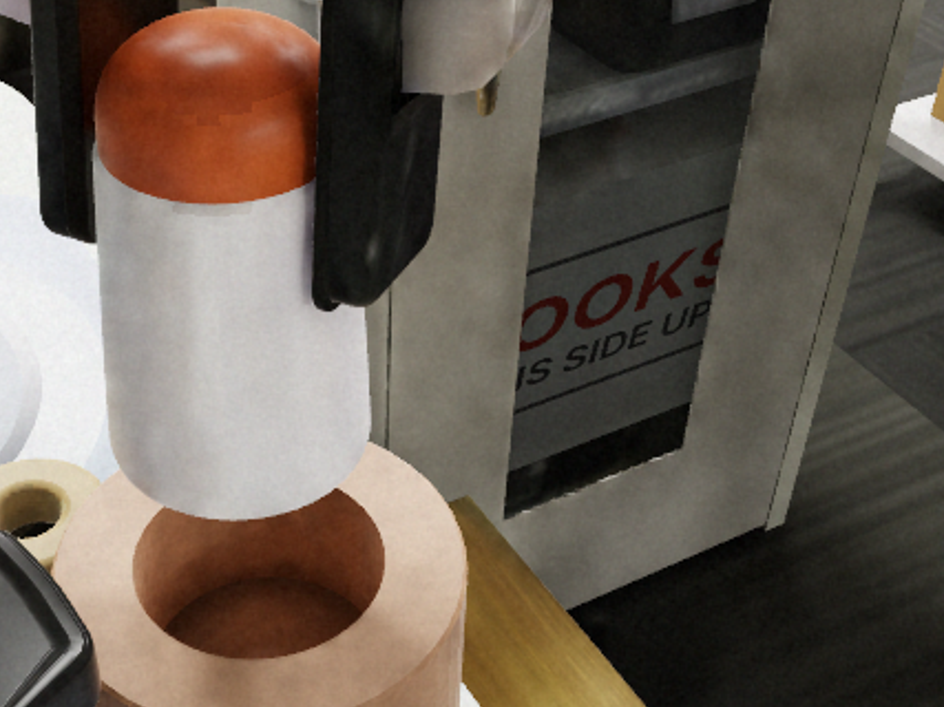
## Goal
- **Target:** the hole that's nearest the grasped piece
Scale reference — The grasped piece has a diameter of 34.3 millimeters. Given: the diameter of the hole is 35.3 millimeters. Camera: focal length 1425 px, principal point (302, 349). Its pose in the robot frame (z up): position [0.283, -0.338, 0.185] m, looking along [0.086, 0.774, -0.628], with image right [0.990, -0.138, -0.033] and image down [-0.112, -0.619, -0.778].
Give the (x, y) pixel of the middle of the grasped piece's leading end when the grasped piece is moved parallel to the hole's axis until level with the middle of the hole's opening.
(249, 538)
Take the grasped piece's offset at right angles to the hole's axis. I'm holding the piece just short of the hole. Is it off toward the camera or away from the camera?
It's off away from the camera.
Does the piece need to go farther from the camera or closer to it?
Closer to the camera, by 3.9 mm.
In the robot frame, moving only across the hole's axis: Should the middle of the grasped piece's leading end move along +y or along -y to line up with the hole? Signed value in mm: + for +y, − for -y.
-3.9
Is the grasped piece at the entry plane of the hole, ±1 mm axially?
no
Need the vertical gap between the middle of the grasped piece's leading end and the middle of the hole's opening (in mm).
19.7 mm
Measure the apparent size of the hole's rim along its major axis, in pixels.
253 px
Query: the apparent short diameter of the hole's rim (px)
187 px
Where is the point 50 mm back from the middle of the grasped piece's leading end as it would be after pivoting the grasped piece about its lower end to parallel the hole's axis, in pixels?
(213, 102)
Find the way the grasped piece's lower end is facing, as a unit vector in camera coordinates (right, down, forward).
[0.02, 0.78, 0.62]
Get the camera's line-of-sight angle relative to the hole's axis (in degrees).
43 degrees
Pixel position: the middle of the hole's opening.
(258, 558)
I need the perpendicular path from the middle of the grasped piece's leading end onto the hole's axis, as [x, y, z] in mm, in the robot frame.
[0.9, -3.9, 0.0]
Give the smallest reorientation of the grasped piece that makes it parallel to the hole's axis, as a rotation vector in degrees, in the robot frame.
[0, -1, 0]
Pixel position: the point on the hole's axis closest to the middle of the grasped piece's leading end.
(250, 455)
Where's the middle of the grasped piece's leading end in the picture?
(240, 436)
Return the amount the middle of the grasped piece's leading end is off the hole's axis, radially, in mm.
4.0 mm
